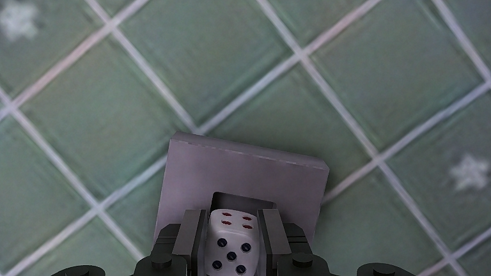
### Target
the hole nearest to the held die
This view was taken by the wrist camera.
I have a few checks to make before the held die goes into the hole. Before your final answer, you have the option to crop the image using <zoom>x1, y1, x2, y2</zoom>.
<zoom>130, 96, 310, 276</zoom>
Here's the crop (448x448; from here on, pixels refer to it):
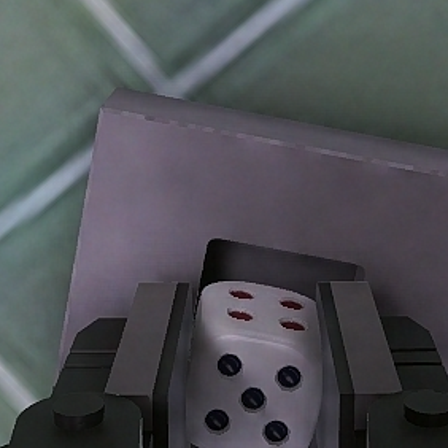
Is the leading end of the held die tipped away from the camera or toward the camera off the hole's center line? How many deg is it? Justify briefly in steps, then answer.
If it were straight, the held die would be seen about 22° from end-on
It's seen about 25° from end-on
Its rear end leans 25 - 22 = 3° away from the camera, so its leading end points toward the camera
So: toward, 3 degrees
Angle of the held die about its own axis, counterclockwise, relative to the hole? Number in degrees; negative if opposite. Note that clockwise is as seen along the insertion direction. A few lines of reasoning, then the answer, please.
Across its leading end, its midline runs from x=192, y=328 to x=314, y=352
Matched to the hole, that would run from x=191, y=330 to x=315, y=351
So it's rolled about 1° clockwise
So: -1
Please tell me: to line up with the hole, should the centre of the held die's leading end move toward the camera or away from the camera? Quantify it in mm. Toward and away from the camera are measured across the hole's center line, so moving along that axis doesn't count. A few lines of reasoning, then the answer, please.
Leading end at x=253, y=340, hole at x=272, y=326
Gap along the axis ≈ 1.2 mm
Pushed straight in, it lands at x=253, y=337
Its miss has a component of 11.7 px away from the camera
Scale that way ≈ 6.78 px/mm
Offset = 11.7 / 6.78 = 1.7 mm
So: toward, 1.7 mm
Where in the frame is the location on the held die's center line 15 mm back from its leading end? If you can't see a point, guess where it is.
x=252, y=390
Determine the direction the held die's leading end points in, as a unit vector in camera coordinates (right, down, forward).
[-0.02, -0.23, 0.97]
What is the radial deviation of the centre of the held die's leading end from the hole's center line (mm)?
3.1 mm
